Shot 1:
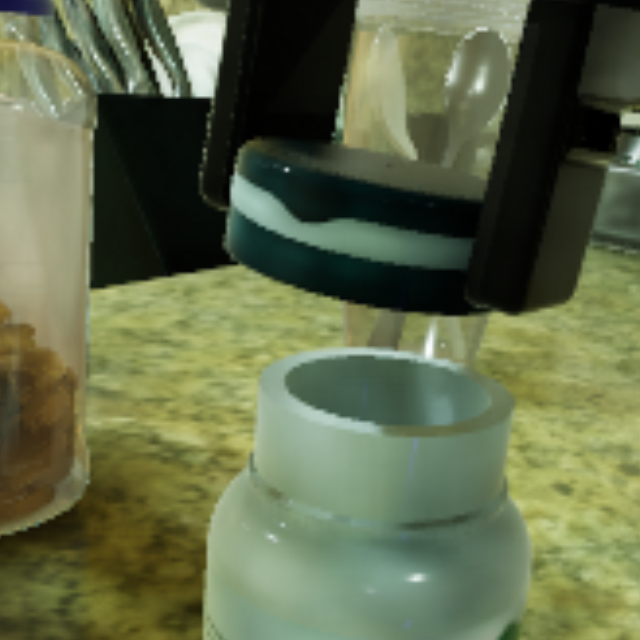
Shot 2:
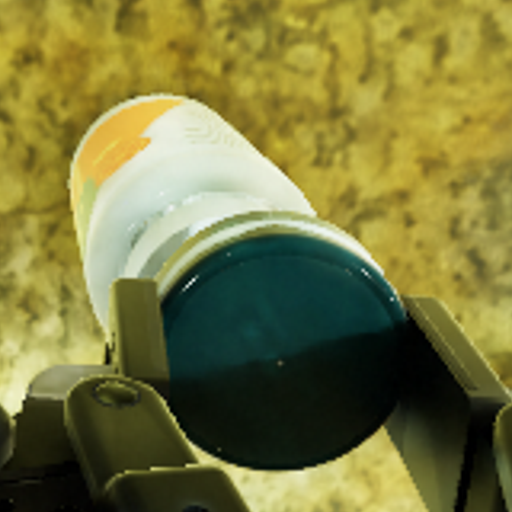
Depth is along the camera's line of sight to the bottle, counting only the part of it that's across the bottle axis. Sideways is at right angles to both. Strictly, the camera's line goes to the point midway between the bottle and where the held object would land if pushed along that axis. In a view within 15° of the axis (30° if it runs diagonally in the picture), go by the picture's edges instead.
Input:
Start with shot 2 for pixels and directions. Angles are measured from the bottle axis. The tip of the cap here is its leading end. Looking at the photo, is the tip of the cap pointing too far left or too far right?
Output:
It's pointing too far right.

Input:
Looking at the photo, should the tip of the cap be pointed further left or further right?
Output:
It should be pointed further left.

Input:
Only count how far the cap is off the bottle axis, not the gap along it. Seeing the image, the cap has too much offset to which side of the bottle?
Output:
The right

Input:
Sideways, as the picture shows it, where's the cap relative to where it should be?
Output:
Too far right

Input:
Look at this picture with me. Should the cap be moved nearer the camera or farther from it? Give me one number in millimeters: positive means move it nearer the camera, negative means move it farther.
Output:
-3.7 mm

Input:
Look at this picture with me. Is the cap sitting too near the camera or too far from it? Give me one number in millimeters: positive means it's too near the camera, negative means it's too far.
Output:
+3.7 mm

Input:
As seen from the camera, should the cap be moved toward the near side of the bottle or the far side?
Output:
far
